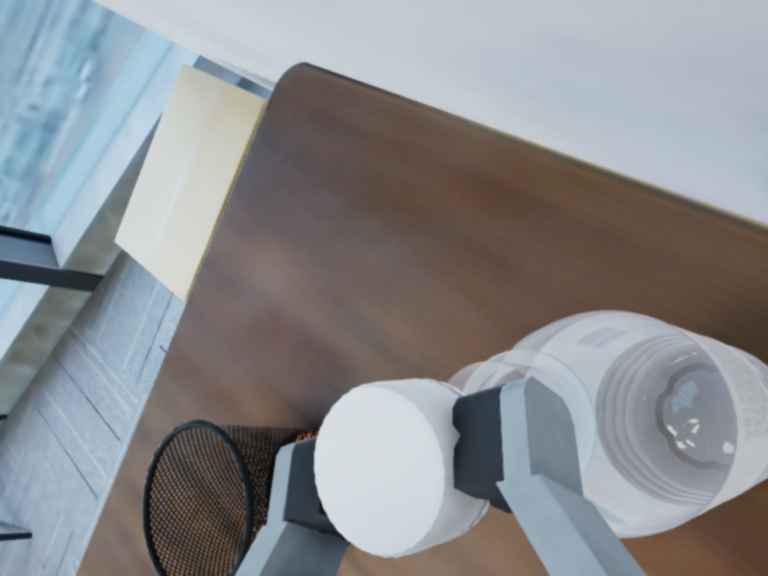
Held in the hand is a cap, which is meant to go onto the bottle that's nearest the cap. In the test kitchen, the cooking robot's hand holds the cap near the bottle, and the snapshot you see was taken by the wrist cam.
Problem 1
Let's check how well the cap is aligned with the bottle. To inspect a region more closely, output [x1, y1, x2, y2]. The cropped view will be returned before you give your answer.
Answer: [320, 246, 650, 576]
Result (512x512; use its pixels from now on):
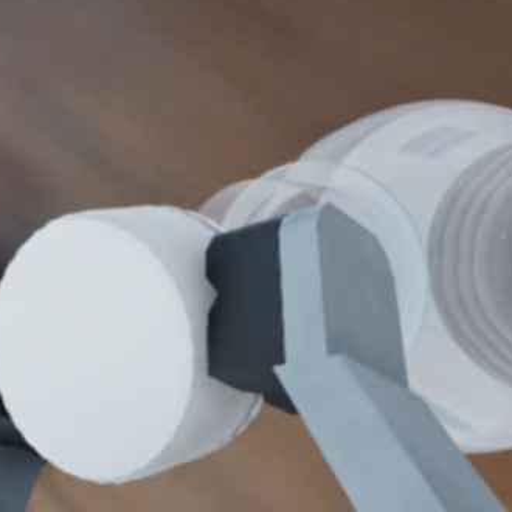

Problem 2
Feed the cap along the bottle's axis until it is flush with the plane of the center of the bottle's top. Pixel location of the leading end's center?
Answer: [256, 319]

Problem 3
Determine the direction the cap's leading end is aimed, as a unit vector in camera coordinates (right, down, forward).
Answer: [0.59, 0.09, 0.80]

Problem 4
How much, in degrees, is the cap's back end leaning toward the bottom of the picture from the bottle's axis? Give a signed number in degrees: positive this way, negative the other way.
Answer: 3

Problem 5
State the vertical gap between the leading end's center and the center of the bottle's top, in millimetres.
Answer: 22.8

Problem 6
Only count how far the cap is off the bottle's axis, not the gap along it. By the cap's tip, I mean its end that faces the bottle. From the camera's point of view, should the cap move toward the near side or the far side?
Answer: Toward the near side.

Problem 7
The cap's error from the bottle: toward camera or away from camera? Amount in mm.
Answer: Away from camera, 9.2 mm.

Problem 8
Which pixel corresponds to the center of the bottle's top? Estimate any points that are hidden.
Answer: [309, 277]
